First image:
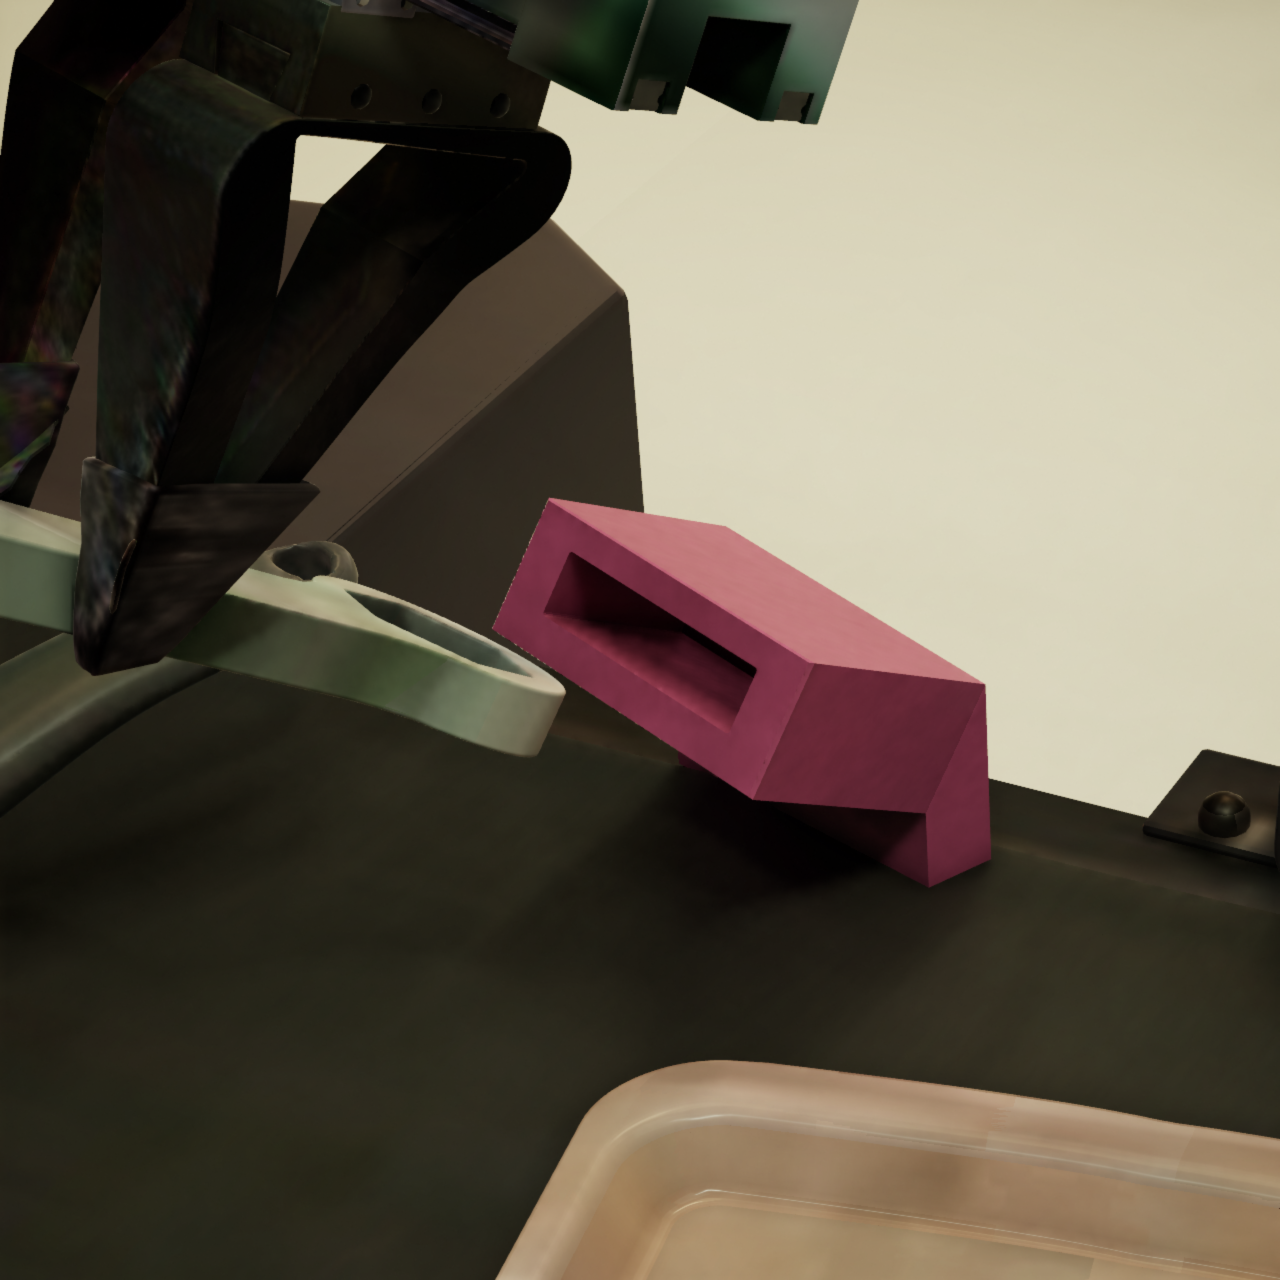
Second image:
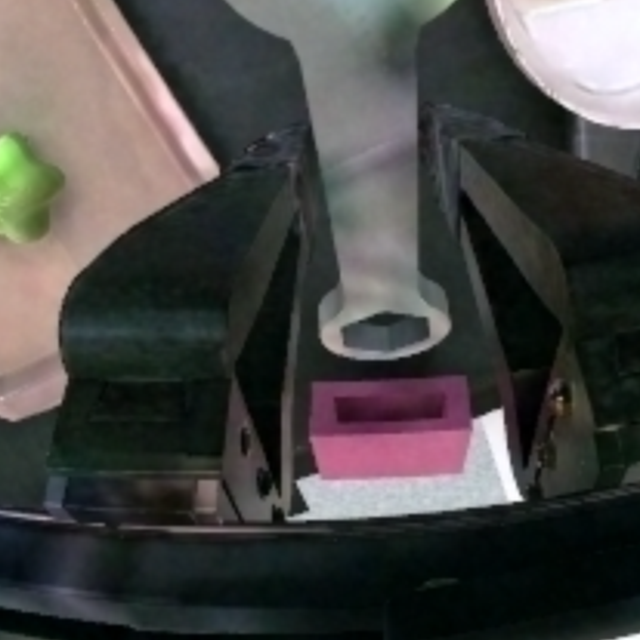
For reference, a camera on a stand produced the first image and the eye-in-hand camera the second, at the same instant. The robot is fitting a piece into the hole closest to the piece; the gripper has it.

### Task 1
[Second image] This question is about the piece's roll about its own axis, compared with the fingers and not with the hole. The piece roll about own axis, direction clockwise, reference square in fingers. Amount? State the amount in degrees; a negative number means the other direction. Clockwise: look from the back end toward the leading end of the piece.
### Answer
-1

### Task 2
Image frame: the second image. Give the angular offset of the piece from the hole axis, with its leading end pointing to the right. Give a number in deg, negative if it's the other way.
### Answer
1

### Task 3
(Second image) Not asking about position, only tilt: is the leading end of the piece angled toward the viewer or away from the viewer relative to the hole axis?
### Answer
away

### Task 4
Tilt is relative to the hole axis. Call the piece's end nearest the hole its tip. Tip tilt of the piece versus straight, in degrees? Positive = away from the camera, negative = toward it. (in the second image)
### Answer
+6°

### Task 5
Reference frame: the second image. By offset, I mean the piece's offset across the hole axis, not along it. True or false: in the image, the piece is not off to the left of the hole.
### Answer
False

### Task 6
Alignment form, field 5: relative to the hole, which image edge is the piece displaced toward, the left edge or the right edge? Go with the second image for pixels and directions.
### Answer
Left edge

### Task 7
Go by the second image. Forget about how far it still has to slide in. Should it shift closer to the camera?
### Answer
Yes

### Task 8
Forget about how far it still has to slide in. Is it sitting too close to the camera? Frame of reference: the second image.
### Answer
No

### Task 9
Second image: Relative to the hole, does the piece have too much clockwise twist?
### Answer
No.

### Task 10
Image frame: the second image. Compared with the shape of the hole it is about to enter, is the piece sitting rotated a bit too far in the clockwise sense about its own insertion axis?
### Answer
No
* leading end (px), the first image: x=503, y=685
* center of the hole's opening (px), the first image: x=648, y=641
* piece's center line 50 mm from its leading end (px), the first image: x=279, y=627
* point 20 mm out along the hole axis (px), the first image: x=559, y=630
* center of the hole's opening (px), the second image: x=390, y=408
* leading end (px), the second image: x=386, y=345
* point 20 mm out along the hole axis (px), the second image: x=390, y=381
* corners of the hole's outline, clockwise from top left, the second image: x=334, y=396, x=445, y=391, x=448, y=418, x=333, y=423
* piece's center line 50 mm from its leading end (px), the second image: x=380, y=263
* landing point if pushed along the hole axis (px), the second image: x=387, y=385
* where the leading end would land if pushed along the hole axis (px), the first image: x=627, y=698
